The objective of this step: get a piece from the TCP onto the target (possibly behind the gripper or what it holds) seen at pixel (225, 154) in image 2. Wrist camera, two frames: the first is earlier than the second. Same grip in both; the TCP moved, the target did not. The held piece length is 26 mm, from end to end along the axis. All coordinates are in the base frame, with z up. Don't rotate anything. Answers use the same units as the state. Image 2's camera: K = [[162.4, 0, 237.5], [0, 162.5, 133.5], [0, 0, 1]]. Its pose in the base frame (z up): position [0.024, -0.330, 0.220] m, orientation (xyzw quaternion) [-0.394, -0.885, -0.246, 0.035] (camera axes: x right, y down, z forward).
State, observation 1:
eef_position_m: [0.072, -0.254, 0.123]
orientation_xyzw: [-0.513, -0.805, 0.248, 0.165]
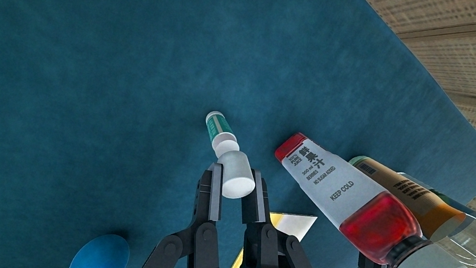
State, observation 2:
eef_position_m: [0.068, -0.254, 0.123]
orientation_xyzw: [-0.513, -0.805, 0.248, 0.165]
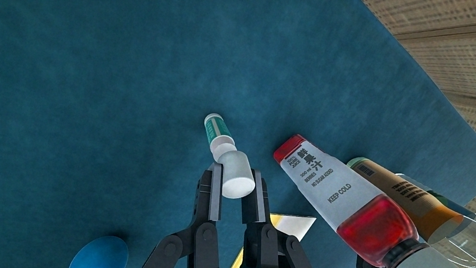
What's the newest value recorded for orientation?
[-0.513, -0.805, 0.248, 0.165]

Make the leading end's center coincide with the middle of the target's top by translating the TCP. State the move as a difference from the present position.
[0.003, -0.002, -0.014]
